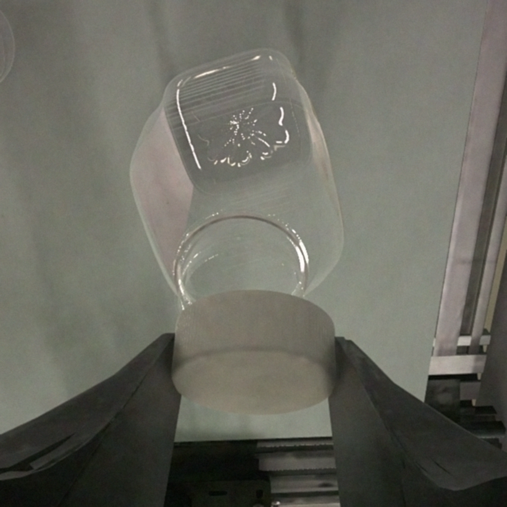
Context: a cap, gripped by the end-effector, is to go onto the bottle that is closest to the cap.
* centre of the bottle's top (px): (241, 303)
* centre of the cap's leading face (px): (255, 331)
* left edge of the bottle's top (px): (177, 305)
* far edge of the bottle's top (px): (243, 354)
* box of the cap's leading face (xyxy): [176, 289, 334, 365]
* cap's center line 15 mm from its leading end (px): (253, 384)
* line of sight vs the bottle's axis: 32.8°
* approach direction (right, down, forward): [-0.02, -0.46, 0.89]
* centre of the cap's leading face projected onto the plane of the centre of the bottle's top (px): (254, 304)
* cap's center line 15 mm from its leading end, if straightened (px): (256, 367)
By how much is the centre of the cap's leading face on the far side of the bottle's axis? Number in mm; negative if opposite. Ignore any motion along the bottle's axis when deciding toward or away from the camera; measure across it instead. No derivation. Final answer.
0.4
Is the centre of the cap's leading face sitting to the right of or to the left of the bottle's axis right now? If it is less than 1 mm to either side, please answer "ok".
right
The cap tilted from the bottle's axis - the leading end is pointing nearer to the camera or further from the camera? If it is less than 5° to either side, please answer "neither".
nearer
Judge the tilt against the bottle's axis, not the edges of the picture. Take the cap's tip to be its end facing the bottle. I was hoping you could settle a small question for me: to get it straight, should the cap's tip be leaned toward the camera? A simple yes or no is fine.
No
